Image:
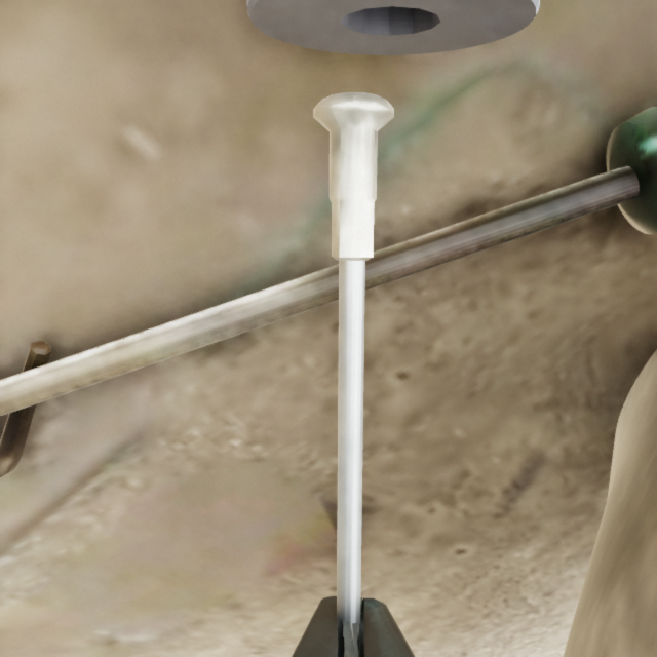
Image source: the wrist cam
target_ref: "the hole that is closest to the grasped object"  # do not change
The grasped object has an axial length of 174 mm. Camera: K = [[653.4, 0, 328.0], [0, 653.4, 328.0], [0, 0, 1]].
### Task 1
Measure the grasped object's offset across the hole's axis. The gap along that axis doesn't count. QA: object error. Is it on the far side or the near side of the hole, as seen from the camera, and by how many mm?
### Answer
Far side, 3 mm
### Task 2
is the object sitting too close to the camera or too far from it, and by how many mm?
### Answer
too far from the camera, 3 mm
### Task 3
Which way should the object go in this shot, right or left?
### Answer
It should go right.
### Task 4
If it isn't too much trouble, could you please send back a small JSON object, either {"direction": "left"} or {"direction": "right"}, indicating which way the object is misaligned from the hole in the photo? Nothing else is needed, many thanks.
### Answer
{"direction": "left"}
